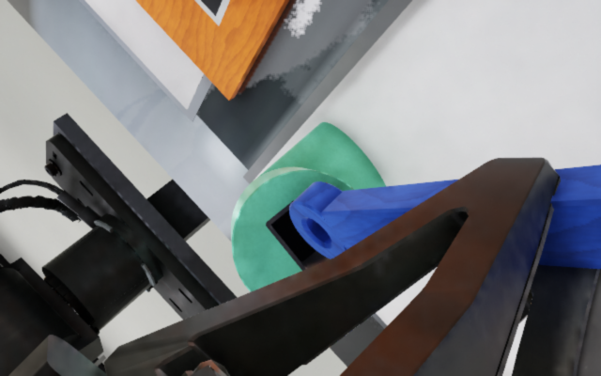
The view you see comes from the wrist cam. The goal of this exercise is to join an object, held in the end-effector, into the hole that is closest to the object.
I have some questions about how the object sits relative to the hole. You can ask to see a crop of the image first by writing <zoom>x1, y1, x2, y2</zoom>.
<zoom>220, 100, 420, 300</zoom>
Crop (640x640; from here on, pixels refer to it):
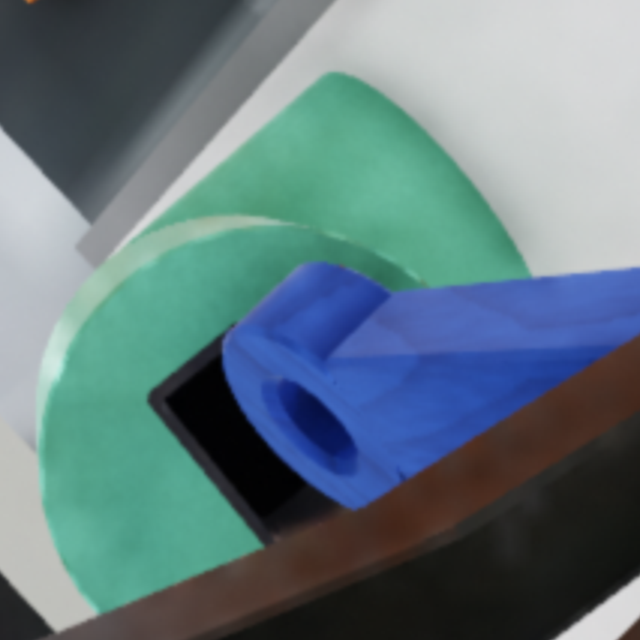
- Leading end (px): [285, 390]
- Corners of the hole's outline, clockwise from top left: [157, 404], [245, 333], [388, 513], [303, 583]
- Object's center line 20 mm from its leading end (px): [403, 389]
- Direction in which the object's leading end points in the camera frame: [-0.48, 0.06, 0.87]
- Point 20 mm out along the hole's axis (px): [306, 497]

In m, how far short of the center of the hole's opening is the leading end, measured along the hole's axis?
Can't tell exactly from nearly end-on: about 0.0010 to 0.0190 m. A side view would settle it.
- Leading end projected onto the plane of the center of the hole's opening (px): [279, 385]

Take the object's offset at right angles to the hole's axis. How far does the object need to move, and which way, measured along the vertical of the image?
7.1 mm toward the bottom

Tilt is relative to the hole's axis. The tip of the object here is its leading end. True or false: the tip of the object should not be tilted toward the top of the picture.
False

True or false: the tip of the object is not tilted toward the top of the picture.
True

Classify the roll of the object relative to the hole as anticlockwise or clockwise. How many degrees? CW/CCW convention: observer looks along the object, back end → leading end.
Clockwise, 0.6 degrees

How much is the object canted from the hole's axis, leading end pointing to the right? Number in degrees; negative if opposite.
-21.5
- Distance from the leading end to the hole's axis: 0.0072 m
